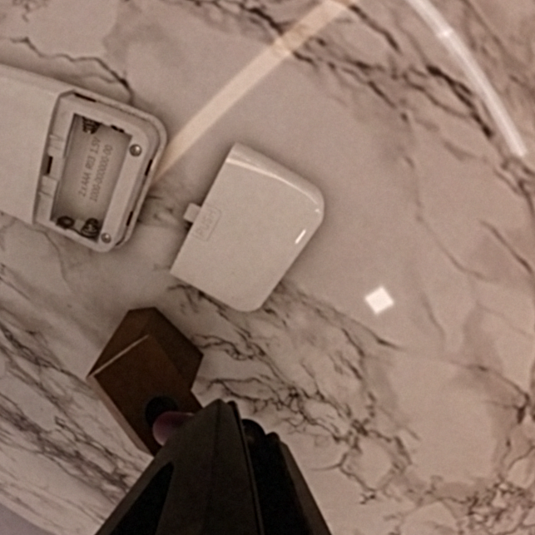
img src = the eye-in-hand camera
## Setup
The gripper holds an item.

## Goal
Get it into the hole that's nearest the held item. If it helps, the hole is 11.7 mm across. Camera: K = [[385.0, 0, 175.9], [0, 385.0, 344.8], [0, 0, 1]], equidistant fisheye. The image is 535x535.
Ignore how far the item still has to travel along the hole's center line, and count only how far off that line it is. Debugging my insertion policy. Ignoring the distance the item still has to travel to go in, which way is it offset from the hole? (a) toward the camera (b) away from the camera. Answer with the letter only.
a
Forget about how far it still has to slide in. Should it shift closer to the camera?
No
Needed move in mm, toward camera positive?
-2.6 mm
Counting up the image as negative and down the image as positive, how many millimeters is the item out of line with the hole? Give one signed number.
+4.3 mm
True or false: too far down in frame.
True
